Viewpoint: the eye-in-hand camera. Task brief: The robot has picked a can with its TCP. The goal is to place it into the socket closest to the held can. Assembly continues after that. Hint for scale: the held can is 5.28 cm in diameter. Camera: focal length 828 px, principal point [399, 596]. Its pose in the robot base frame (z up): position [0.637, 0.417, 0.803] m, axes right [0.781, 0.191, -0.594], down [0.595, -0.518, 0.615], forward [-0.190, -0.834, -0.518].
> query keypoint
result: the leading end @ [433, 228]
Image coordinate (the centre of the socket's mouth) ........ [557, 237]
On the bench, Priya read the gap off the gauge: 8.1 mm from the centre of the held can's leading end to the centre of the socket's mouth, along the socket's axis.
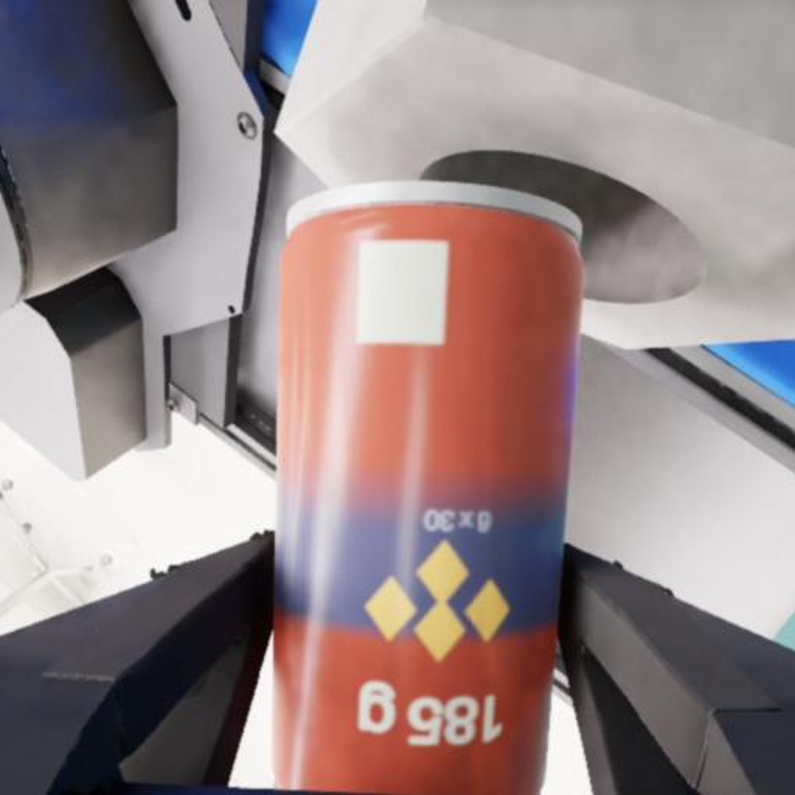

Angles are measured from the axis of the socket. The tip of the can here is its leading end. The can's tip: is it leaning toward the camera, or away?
toward

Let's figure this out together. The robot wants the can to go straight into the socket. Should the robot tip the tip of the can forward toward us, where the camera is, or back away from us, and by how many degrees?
Back away from us, 7 degrees.

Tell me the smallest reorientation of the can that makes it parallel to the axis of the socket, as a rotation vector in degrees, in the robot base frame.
[-10, -14, -7]

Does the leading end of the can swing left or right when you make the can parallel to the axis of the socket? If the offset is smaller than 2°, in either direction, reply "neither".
right

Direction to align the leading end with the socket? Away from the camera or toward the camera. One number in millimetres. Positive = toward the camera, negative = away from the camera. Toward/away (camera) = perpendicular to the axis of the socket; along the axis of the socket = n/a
-5.4

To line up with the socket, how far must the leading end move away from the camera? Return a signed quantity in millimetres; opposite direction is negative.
5.4

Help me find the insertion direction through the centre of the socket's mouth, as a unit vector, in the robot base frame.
[-0.29, 0.59, -0.75]

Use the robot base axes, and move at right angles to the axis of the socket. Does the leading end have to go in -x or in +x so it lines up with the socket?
+x
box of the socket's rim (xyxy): [417, 150, 706, 303]
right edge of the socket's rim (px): [695, 288]
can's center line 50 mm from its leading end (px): [419, 515]
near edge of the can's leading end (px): [442, 181]
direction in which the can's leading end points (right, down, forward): [0.04, -0.98, -0.17]
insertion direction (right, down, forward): [0.33, -0.94, -0.05]
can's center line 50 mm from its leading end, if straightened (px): [339, 500]
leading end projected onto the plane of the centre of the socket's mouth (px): [449, 183]
